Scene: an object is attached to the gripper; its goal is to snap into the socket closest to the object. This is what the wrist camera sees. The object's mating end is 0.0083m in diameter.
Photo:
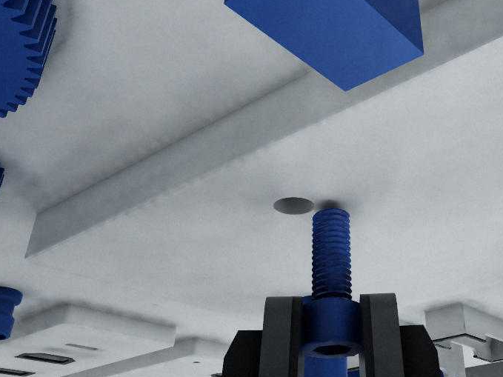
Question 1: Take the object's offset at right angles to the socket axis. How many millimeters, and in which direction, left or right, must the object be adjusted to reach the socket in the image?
8.2 mm, left
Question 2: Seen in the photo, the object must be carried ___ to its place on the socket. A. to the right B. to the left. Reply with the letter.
B
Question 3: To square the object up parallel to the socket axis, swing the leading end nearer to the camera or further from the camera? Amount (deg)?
nearer, 2.3 deg
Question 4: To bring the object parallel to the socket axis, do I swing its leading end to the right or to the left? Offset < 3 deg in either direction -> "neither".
neither
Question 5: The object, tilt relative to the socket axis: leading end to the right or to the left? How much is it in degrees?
right, 0.5 deg
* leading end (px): (331, 215)
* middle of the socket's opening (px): (293, 206)
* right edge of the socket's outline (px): (314, 206)
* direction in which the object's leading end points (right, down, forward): [-0.03, -0.80, 0.59]
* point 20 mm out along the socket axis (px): (291, 296)
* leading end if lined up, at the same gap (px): (293, 216)
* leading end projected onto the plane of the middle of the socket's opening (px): (331, 205)
